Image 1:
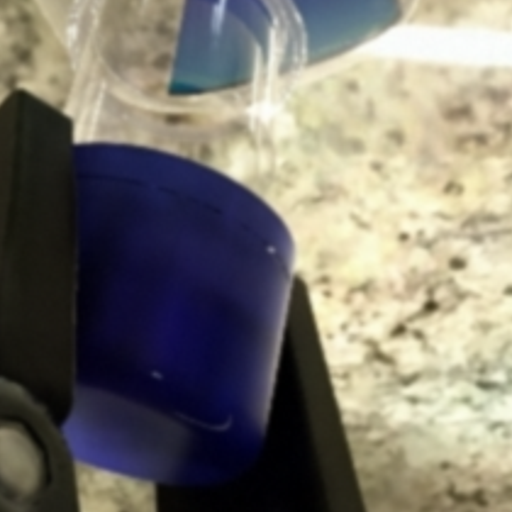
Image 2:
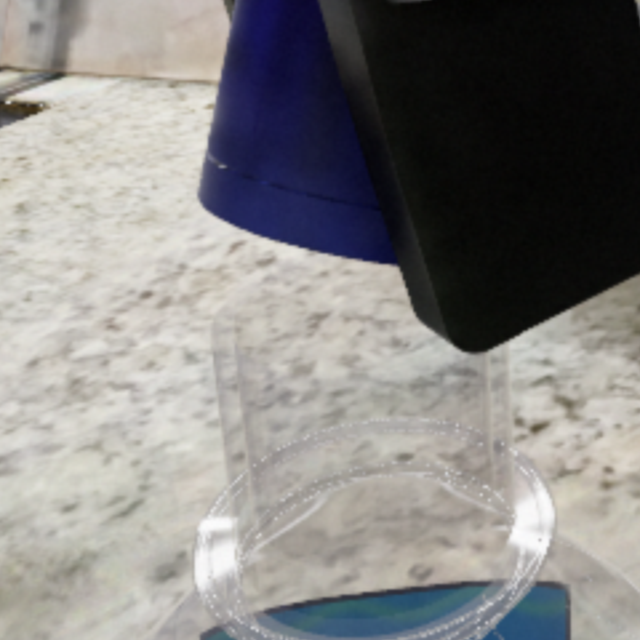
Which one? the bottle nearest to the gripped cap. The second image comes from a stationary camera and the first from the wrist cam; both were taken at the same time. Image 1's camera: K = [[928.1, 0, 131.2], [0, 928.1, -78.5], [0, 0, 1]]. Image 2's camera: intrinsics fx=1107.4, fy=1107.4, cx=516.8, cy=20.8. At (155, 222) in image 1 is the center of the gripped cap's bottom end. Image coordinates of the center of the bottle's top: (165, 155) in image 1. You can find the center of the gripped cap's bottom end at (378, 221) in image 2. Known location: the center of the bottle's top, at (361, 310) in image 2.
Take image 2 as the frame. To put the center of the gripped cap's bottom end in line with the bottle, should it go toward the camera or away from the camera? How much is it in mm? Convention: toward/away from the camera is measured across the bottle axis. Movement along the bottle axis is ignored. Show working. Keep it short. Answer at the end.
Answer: Image 2: leading end at (378, 221), bottle at (361, 310)
Image 1: leading end at (155, 222), bottle at (165, 155)
Let g be the gap along the axis, d the offset away from image 2's camera, and s the offset to the right in image 2
s ≈ 2.0 mm
In image 2 it looks 7.3 mm out along the axis: 0.89 g + 0.45 d - 0.01 s = 7.3
In image 1 it looks 0.2 mm across the axis (right is positive): 0.59 d - 0.81 s = 0.2
Solving: g = 6.7 mm, d = 3.1 mm
Answer: Toward, 3.1 mm
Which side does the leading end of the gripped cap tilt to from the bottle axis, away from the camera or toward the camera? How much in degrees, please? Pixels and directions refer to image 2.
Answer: Toward, 11°
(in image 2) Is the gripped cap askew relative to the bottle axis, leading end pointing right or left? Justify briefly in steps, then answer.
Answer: Leading end at (378, 221)
10 mm back along its center line: (398, 109)
If it were straight, that would be at (370, 113)
The difference has a component of 28.6 px right
At about 11.61 px/mm, that's 28.6 / 11.61 = 2.5 mm
Its tail end leans asin(2.5 / 10) = 14° that way, so its leading end points left
Answer: Left
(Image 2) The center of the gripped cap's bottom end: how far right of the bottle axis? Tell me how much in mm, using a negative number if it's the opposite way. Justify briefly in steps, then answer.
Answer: Leading end at (378, 221), bottle at (361, 310)
Gap along the axis ≈ 6.6 mm
Pushed straight on, it lands at (383, 291)
Its miss has a component of 23.6 px right
Scale that way ≈ 11.54 px/mm
Offset = 23.6 / 11.54 = 2.0 mm
Answer: 2.0
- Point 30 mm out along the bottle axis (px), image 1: (123, 393)
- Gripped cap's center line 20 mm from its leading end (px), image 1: (103, 410)
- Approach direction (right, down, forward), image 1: [0.15, -0.47, 0.87]
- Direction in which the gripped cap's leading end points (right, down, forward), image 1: [0.27, -0.69, 0.68]
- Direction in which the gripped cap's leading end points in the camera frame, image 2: [-0.18, 0.98, 0.00]
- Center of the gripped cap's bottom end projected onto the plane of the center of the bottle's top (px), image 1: (162, 179)
